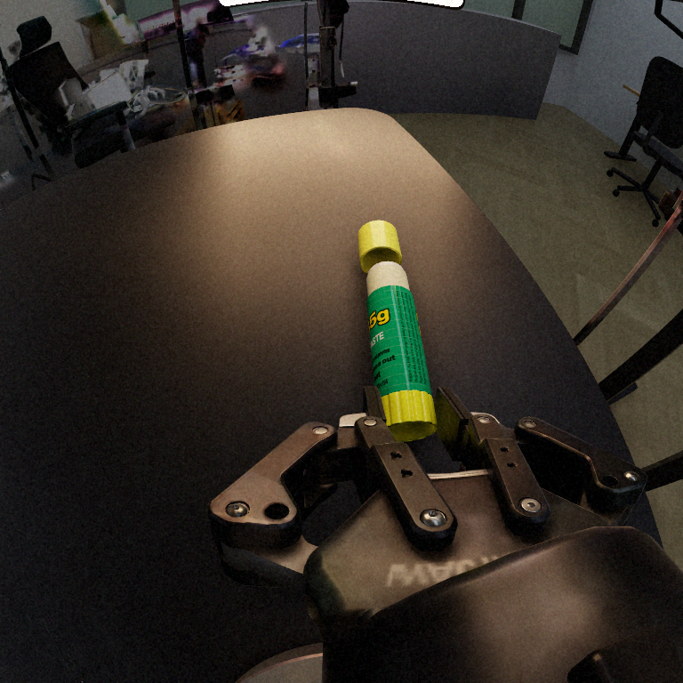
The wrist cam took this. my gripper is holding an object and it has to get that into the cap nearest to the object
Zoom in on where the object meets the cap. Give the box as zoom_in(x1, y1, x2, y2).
zoom_in(260, 230, 470, 440)
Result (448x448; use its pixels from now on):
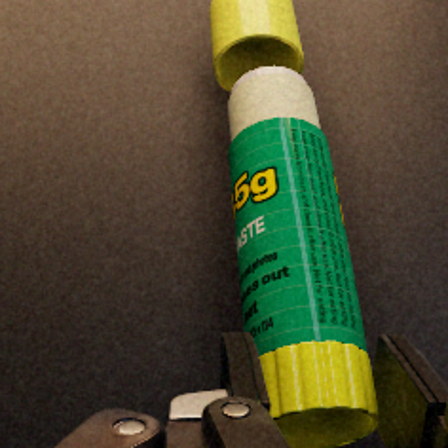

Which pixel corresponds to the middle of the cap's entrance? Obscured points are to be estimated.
(259, 68)

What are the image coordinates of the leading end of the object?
(269, 94)

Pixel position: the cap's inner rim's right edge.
(300, 63)

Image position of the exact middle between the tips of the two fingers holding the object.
(310, 372)

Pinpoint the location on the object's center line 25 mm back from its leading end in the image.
(278, 153)

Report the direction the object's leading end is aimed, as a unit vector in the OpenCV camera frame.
[-0.03, -0.82, 0.58]

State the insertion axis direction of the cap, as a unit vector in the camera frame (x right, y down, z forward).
[-0.02, -0.85, 0.53]

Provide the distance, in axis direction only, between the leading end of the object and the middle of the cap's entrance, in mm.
14.2

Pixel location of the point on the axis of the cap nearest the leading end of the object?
(263, 99)

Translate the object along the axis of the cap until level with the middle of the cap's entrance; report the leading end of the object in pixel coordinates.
(264, 62)

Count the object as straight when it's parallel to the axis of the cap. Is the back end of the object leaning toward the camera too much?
Yes

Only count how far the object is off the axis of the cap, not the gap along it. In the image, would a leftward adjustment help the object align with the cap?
Yes

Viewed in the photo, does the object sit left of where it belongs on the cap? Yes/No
No

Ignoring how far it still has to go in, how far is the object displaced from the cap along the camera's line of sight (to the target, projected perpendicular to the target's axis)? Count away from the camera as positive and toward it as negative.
-2.3 mm

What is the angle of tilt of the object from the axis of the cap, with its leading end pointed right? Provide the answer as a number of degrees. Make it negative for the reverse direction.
-1

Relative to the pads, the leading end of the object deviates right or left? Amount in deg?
2° left
